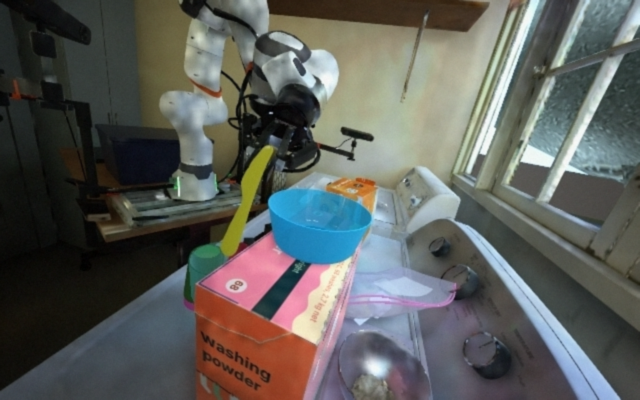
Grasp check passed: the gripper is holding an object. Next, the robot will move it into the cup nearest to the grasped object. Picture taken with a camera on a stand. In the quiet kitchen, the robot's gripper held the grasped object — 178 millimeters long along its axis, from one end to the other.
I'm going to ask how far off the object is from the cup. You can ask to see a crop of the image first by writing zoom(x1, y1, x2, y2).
zoom(130, 160, 280, 310)
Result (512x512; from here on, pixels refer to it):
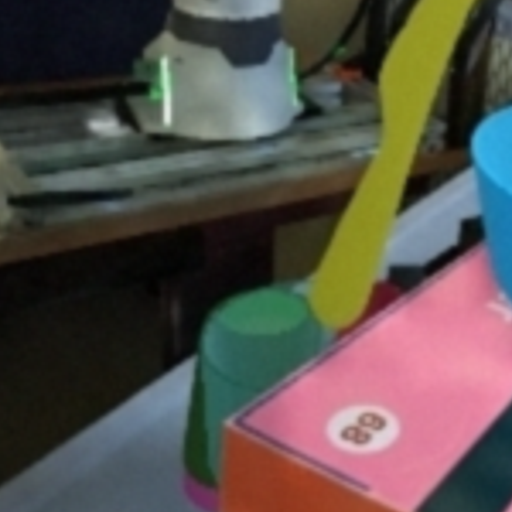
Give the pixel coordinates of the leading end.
(330, 328)
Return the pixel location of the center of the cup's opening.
(312, 332)
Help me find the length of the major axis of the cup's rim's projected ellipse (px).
206
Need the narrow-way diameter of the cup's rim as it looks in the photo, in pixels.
109
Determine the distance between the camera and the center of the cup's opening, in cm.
39.9 cm
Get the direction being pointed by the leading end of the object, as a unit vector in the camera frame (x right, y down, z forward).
[-0.37, 0.92, 0.14]
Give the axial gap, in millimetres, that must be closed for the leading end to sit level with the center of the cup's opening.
2.0 mm
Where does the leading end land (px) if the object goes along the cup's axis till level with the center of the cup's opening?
(330, 332)
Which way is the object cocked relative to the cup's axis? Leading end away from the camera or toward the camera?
toward
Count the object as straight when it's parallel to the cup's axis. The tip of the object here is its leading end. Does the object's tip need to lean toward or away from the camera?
It needs to lean away from the camera.
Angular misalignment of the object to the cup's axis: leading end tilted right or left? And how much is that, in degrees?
14.7 deg left
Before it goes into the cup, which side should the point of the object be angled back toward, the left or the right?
It should be angled back toward the right.
